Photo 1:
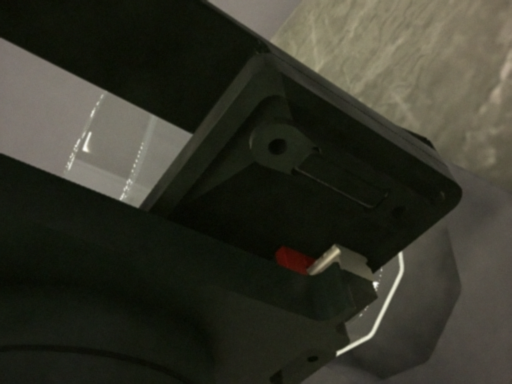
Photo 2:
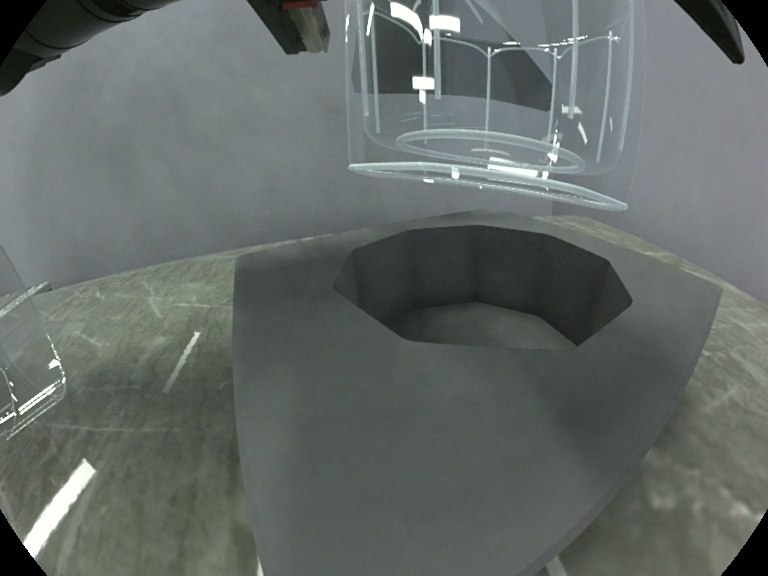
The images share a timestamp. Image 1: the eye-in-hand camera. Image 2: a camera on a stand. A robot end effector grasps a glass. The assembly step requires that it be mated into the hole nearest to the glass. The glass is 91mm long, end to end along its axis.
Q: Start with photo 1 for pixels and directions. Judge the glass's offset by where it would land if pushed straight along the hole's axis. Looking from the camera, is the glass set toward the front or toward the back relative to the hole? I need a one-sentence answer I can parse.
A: It is set toward the back.

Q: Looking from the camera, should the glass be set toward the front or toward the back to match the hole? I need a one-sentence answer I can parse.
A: It should be set toward the front.

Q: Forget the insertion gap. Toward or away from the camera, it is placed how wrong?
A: Too far away from the camera

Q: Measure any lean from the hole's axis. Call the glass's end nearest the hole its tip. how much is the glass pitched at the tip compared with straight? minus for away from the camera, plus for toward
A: +10°

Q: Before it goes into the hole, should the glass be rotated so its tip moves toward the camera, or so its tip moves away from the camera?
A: It should be rotated so its tip moves away from the camera.
